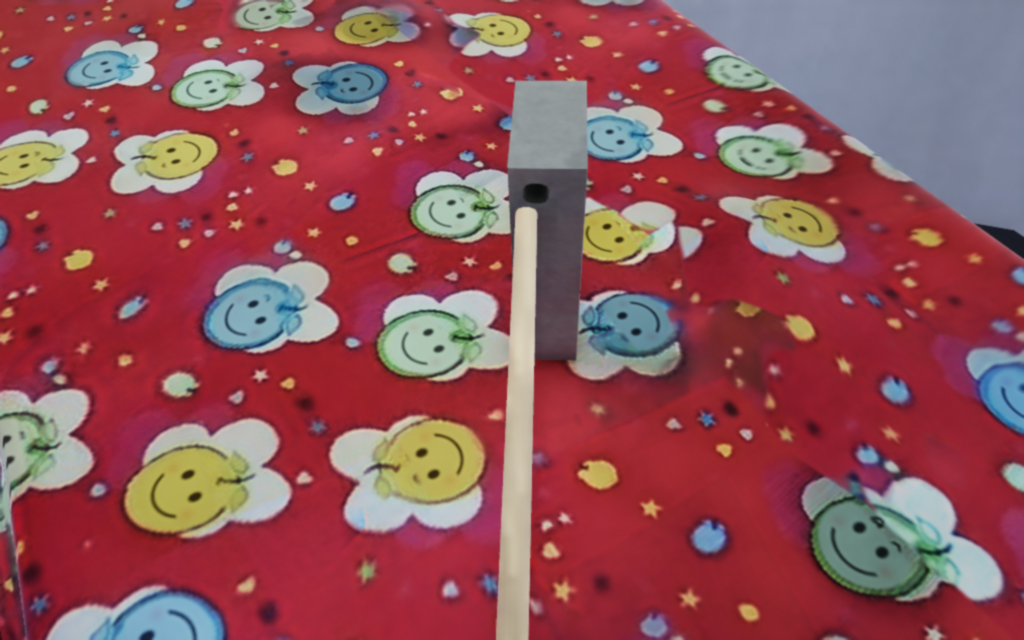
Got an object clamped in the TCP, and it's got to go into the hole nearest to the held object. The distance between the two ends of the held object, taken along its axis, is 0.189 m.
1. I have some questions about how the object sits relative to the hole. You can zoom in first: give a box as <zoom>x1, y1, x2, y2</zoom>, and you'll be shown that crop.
<zoom>400, 120, 640, 360</zoom>
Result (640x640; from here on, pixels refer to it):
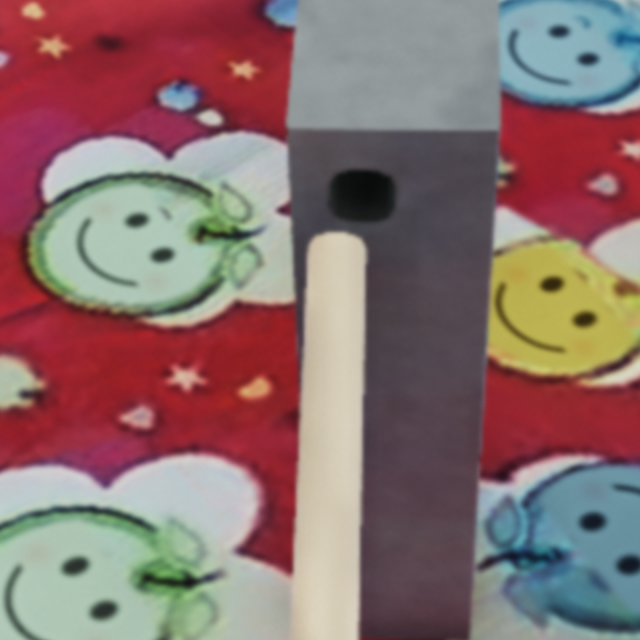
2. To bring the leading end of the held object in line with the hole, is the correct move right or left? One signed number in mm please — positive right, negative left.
+1.8
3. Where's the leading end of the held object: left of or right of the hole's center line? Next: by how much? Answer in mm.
Left, 1.8 mm
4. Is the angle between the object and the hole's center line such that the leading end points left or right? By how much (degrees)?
Left, 1 deg
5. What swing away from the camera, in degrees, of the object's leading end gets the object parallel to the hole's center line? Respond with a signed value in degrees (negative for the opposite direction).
-1
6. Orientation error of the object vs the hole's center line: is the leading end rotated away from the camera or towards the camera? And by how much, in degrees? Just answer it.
Away, 1 deg
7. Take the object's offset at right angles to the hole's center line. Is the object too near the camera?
Yes
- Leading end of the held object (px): [337, 250]
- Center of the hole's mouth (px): [362, 196]
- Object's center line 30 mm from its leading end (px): [327, 532]
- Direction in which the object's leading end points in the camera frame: [0.04, -0.77, 0.64]
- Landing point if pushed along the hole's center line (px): [342, 168]
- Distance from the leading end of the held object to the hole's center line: 3.5 mm
